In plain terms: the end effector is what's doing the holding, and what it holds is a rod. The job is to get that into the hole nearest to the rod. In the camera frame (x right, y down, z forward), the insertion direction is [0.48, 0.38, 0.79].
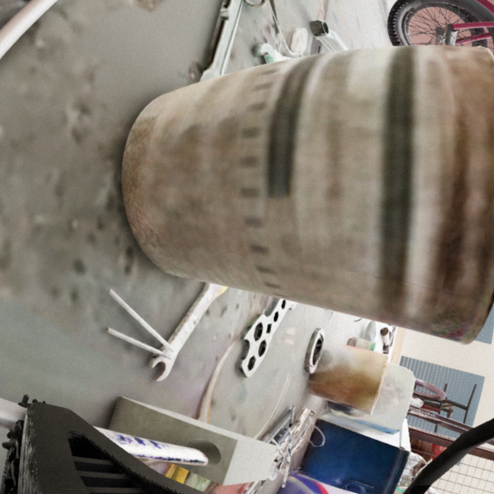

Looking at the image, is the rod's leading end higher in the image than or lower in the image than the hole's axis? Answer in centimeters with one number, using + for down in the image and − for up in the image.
+0.24
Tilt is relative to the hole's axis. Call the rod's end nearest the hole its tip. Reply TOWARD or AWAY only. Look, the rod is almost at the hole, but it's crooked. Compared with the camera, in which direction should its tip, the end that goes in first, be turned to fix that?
AWAY
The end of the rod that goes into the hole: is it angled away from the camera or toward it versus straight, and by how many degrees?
Toward the camera, 5°
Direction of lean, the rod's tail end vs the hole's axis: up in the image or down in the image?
up
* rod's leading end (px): (197, 457)
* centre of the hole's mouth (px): (203, 452)
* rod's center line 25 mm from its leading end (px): (159, 451)
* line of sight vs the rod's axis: 35°
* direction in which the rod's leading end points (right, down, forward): [0.55, 0.41, 0.73]
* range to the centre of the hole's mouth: 15.4 cm
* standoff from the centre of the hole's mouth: 0.47 cm
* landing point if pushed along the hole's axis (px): (202, 457)
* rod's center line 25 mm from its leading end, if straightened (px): (164, 454)
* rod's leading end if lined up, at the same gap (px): (198, 451)
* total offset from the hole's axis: 0.24 cm
